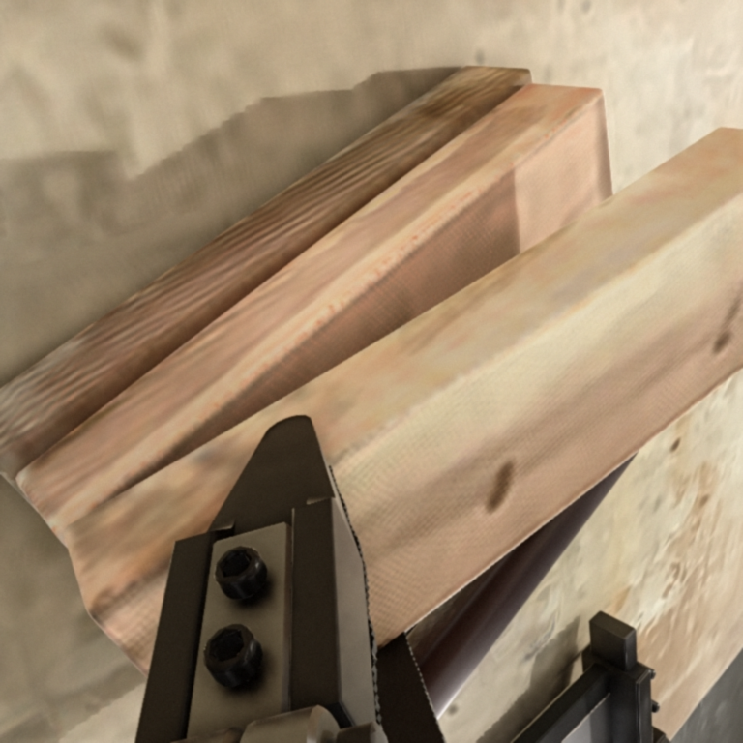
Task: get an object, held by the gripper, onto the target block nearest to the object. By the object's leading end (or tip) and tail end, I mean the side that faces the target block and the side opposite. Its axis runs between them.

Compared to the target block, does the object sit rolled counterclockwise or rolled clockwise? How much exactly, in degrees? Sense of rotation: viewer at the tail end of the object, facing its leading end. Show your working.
Across its leading end, its midline runs from (126, 610) to (721, 210)
Matched to the target block, that would run from (140, 626) to (720, 192)
So it's rolled about 4° clockwise
So: clockwise, 4°
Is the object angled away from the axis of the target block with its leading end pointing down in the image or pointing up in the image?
up
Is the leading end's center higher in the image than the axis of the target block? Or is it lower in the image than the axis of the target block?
lower
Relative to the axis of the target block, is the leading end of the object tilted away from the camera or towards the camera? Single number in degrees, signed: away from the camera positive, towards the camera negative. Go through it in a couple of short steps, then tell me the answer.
If it were straight, the object would be seen about 55° from end-on
It's seen about 46° from end-on
Its tail end leans 55 - 46 = 9° towards the camera, so its leading end points away from the camera
So: 9
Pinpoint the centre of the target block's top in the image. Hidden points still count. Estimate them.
(415, 349)
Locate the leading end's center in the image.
(471, 378)
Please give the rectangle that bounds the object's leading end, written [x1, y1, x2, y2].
[58, 120, 723, 680]
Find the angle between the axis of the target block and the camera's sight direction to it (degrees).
50°
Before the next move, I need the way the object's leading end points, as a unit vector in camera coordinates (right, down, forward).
[-0.51, -0.36, 0.78]
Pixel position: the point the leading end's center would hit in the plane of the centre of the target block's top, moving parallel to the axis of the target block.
(419, 356)
